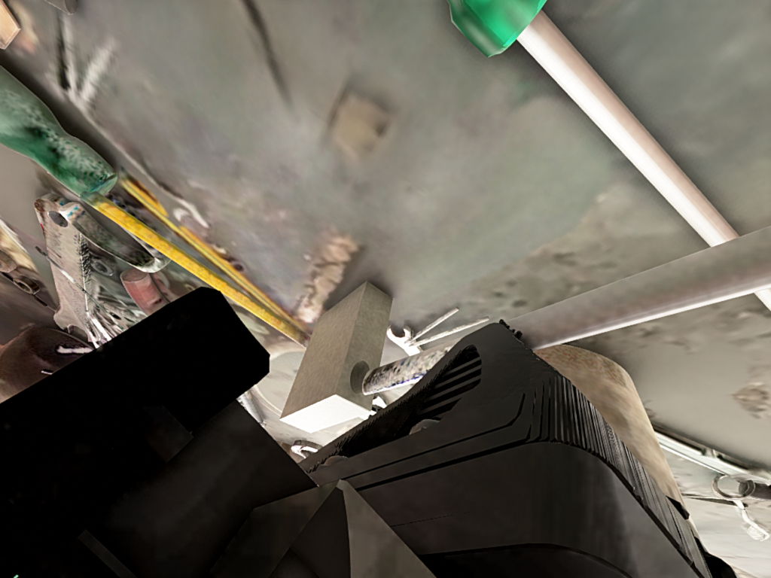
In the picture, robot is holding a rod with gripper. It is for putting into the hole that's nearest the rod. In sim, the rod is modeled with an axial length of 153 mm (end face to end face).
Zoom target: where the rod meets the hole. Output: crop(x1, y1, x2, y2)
crop(350, 350, 470, 470)
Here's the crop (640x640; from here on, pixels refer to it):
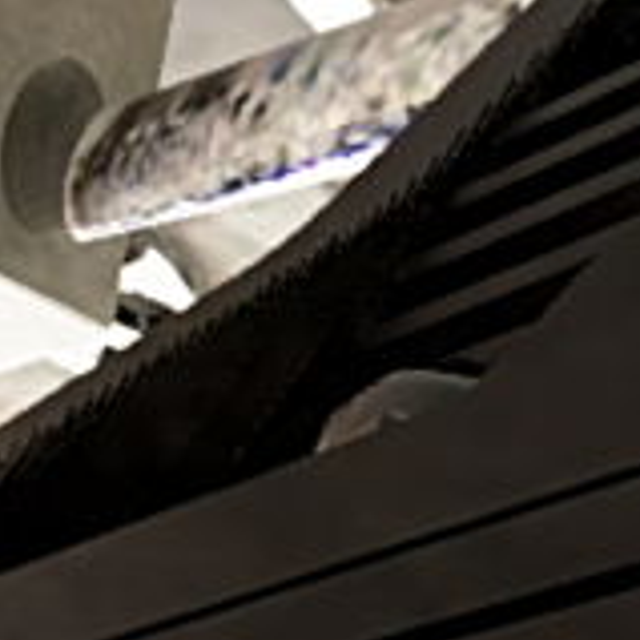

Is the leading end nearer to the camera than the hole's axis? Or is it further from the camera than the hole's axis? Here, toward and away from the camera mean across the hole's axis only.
further

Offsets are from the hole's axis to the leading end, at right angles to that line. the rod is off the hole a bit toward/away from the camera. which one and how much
away, 1.9 mm

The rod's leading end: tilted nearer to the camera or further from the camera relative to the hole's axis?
further

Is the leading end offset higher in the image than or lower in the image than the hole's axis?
lower

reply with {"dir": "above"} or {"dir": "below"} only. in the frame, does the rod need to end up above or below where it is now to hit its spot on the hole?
{"dir": "above"}
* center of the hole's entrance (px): [55, 144]
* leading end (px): [94, 174]
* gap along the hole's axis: 1.4 mm
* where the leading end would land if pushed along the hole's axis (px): [86, 178]
